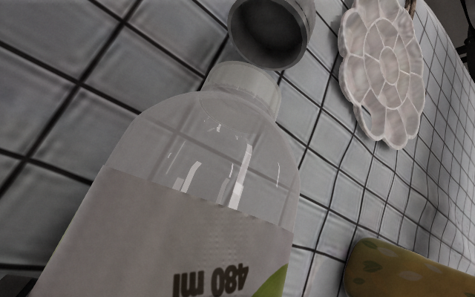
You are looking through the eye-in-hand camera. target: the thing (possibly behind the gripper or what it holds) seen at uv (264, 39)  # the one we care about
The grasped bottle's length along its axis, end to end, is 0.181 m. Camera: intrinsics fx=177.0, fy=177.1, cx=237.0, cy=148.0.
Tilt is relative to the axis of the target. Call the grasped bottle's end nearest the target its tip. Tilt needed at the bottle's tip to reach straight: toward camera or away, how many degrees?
Toward, 8°
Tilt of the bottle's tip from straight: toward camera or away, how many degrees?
Away, 8°
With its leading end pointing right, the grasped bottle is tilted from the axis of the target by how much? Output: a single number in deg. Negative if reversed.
-4
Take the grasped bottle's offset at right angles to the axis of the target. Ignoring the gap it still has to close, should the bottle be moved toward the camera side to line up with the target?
Yes
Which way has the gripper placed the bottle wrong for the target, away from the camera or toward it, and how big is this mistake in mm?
Away from the camera, 1.4 mm.
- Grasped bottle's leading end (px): (243, 93)
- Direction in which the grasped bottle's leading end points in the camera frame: [0.32, -0.88, 0.34]
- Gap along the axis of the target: 31.5 mm
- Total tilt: 9°
